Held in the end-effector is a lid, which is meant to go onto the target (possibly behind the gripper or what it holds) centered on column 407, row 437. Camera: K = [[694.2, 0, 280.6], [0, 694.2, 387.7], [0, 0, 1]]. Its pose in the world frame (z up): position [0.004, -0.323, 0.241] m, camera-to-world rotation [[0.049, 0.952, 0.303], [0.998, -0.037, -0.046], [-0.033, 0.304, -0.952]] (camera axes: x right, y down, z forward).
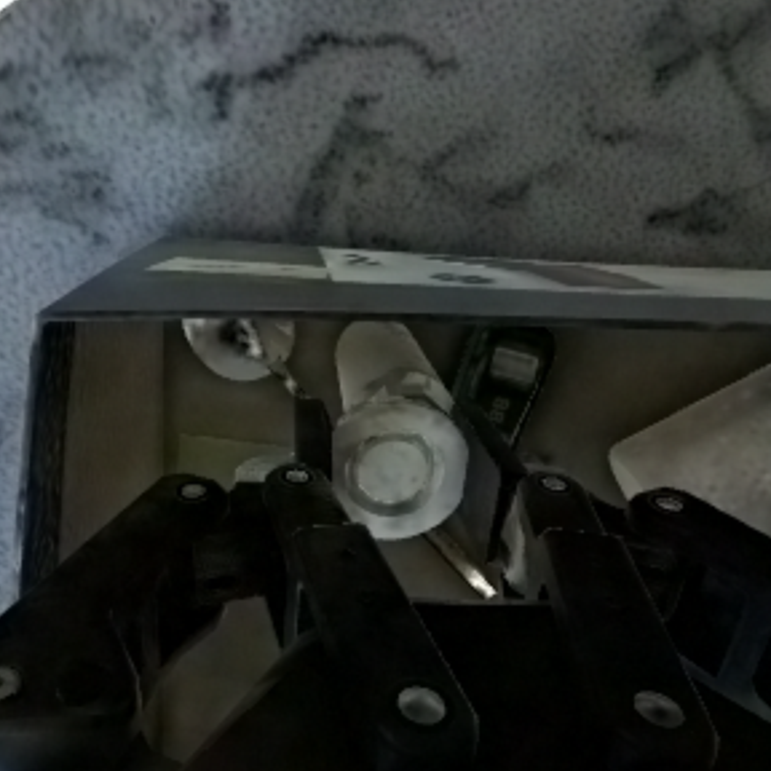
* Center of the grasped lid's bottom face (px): (385, 449)
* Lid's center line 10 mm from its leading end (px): (392, 469)
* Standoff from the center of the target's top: 1.8 mm
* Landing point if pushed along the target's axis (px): (384, 446)
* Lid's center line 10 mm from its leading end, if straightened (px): (390, 466)

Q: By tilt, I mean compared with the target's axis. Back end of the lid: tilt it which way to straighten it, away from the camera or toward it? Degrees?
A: Toward the camera, 5°

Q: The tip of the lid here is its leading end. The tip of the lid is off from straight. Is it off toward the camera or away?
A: toward

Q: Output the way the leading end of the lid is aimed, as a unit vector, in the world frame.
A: [-0.08, -0.04, -1.00]

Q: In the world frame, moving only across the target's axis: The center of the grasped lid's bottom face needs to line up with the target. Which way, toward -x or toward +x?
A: -x

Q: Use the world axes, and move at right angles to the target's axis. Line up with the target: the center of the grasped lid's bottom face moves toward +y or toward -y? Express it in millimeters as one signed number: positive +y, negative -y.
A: +5.5

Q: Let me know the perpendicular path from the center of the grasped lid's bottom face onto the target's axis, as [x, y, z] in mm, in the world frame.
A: [-2.3, 5.5, 0.0]

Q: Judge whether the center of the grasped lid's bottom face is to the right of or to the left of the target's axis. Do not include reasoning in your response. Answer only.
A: Left

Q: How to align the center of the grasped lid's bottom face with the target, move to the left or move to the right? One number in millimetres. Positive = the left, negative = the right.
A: -5.9

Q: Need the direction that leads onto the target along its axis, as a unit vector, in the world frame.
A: [0.00, 0.00, -1.00]
